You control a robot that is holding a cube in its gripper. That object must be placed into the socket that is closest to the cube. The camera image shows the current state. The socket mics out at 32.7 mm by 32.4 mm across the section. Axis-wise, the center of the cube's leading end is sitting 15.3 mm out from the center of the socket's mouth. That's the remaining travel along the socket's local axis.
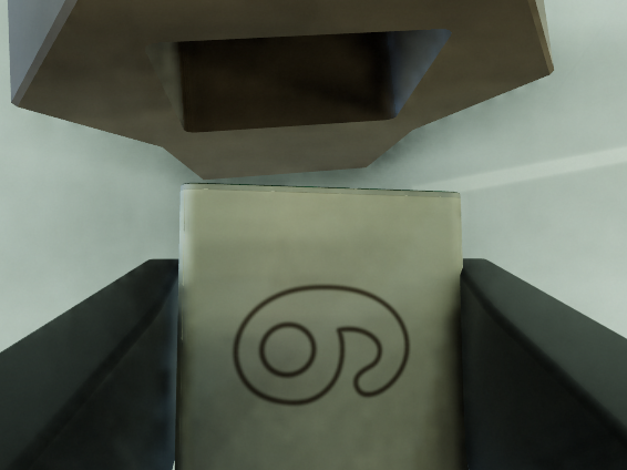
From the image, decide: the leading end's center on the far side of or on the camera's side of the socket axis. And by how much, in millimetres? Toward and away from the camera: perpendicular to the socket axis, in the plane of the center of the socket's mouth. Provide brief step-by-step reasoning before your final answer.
Leading end at x=304, y=206, socket at x=296, y=90
Gap along the axis ≈ 15.3 mm
Pushed straight in, it lands at x=293, y=90
Its miss has a component of 0.3 px towards the camera
Scale that way ≈ 2.64 px/mm
Offset = 0.3 / 2.64 = 0.1 mm
Answer: 0.1 mm to the camera's side

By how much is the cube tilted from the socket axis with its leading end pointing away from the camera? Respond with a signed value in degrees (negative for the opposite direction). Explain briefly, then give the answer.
If it were straight, the cube would be seen about 81° from end-on
It's seen about 82° from end-on
Its rear end leans 82 - 81 = 1° away from the camera, so its leading end points towards the camera
Answer: -1

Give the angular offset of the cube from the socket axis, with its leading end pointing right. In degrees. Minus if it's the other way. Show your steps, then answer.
Leading end at x=304, y=206
30 mm back along its center line: x=304, y=455
If it were straight, that would be at x=327, y=454
The difference has a component of 23.2 px left
At about 8.37 px/mm, that's 23.2 / 8.37 = 2.8 mm
Its rear end leans asin(2.8 / 30) = 5° that way, so its leading end points right
Answer: 5

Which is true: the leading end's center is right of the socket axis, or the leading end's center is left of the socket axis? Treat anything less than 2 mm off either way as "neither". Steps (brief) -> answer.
Leading end at x=304, y=206, socket at x=296, y=90
Gap along the axis ≈ 15.3 mm
Pushed straight in, it lands at x=293, y=90
Its miss has a component of 3.1 px left
Scale that way ≈ 7.77 px/mm
Offset = 3.1 / 7.77 = 0.4 mm
Answer: neither

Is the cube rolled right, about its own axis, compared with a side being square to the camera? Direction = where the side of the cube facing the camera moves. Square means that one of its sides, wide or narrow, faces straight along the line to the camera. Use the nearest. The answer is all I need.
Yes

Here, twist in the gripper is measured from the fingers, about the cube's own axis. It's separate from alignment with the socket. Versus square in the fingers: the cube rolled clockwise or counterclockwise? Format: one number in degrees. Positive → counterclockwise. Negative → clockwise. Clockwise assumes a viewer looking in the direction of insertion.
-10

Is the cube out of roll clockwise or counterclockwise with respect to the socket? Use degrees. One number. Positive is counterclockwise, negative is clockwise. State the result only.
-7
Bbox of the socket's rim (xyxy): [141, 27, 455, 133]
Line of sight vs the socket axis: 71°
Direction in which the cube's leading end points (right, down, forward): [-0.01, -0.99, 0.12]
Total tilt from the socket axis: 5°
